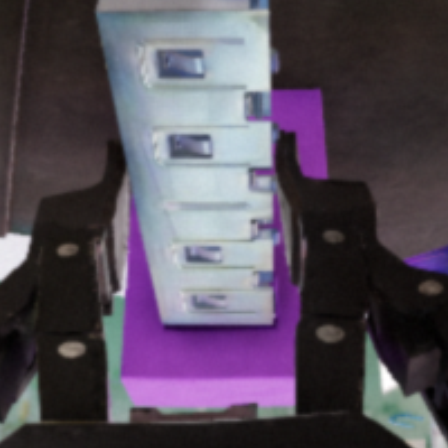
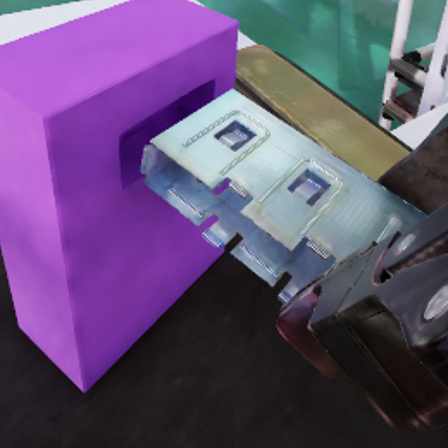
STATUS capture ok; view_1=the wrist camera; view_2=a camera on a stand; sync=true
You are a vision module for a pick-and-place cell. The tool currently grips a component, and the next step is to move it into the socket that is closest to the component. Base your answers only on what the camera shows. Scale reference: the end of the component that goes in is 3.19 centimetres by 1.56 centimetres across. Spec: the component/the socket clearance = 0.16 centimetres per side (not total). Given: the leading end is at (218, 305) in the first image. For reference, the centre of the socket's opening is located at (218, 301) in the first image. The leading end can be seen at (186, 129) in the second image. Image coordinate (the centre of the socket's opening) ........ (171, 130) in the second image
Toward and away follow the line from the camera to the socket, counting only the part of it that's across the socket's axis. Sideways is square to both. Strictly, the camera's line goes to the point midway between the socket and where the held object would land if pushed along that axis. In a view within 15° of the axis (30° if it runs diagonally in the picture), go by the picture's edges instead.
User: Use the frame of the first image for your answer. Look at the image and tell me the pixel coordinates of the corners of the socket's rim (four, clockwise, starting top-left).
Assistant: (160, 272), (277, 271), (278, 330), (158, 330)
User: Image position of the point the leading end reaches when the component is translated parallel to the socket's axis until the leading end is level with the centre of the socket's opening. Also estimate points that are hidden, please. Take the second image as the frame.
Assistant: (170, 120)
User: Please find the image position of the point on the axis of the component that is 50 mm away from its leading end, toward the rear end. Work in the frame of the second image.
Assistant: (339, 247)
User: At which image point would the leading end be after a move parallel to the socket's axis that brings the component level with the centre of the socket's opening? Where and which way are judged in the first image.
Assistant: (219, 312)
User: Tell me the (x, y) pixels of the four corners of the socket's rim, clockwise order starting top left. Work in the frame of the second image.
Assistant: (117, 134), (215, 76), (212, 126), (121, 191)
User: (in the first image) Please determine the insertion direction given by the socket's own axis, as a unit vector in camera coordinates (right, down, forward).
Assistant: [0.05, 0.60, 0.80]
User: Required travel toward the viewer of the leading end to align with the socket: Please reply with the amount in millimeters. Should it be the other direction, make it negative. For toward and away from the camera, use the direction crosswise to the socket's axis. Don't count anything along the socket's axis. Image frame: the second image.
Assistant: -3
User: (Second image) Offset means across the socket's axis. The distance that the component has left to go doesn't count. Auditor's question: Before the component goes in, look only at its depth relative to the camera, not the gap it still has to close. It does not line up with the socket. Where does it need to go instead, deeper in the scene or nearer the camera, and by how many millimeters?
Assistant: Deeper in the scene, 3 mm
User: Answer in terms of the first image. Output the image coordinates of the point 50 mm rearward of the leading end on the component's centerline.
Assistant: (210, 195)
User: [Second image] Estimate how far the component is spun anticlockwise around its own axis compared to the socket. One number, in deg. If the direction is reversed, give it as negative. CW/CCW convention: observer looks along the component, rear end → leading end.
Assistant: -1
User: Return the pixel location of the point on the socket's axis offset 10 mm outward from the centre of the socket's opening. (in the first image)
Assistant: (217, 288)
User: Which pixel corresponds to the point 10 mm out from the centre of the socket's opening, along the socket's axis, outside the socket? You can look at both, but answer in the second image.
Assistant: (198, 145)
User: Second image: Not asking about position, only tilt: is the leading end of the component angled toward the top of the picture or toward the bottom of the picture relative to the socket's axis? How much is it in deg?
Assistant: up, 7°
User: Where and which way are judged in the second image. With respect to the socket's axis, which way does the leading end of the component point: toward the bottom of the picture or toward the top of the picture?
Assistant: up
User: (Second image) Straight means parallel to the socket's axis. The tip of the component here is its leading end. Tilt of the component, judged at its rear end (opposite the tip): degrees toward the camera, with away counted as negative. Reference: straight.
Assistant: -8°
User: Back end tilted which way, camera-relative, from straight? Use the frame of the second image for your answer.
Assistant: Away from the camera.
